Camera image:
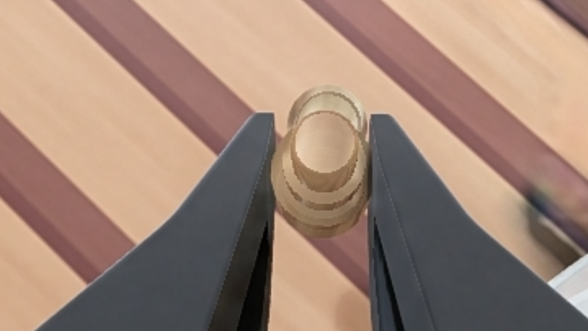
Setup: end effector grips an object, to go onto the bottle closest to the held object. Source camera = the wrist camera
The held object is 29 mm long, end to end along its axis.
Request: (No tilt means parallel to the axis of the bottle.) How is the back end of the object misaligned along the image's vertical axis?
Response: Tilted up

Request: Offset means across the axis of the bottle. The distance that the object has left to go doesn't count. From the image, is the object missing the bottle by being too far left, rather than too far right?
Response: Yes

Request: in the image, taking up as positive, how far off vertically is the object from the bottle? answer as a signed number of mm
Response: -9.1 mm

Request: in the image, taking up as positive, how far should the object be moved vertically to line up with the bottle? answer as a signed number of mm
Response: +9.1 mm

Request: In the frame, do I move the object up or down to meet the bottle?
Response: up
